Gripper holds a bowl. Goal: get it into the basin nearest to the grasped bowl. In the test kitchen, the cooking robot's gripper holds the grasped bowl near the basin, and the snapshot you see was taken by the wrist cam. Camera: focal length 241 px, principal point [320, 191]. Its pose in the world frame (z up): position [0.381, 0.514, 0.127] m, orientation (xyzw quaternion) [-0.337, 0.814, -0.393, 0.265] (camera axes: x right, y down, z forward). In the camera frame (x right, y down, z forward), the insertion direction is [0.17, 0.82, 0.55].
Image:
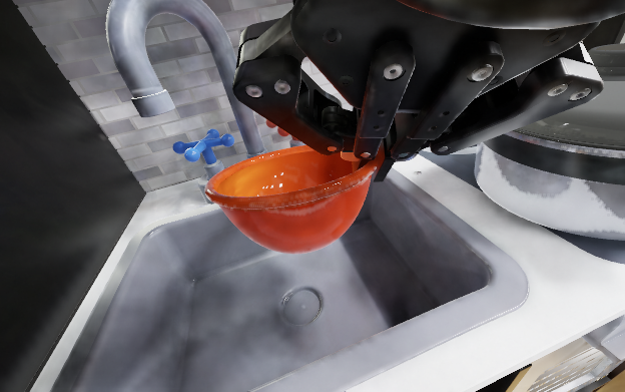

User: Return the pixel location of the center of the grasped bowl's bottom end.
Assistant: [306, 230]

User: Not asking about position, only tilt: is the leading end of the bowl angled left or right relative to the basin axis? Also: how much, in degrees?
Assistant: left, 4.1 degrees

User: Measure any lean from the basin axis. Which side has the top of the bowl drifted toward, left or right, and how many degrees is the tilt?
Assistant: Right, 4.1°

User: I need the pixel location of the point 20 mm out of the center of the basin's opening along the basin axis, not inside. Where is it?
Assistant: [271, 227]

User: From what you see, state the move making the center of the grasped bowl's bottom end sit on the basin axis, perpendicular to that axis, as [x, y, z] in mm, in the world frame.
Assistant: [7.7, 21.2, 0.0]

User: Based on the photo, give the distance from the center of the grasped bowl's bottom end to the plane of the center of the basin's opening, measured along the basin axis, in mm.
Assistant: 6 mm

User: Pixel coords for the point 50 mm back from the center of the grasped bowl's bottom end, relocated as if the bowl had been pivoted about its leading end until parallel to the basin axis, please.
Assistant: [290, 172]

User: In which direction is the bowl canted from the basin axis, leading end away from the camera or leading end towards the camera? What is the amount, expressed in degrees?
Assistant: towards, 10.4 degrees

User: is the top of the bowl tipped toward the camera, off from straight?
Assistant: no

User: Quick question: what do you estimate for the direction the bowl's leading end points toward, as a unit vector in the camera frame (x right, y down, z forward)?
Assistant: [0.15, 0.91, 0.38]

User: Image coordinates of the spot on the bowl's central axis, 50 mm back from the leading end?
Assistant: [292, 166]

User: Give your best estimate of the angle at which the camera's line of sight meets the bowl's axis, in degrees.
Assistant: 59.2 degrees

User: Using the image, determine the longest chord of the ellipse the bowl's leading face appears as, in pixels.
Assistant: 79 px

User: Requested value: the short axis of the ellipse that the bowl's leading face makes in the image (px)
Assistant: 41 px

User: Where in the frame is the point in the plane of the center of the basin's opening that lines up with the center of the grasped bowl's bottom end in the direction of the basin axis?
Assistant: [307, 236]

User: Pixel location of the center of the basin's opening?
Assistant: [279, 247]

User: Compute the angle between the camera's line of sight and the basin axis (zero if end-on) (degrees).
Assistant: 46.7 degrees

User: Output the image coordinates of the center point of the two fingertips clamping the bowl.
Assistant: [366, 168]
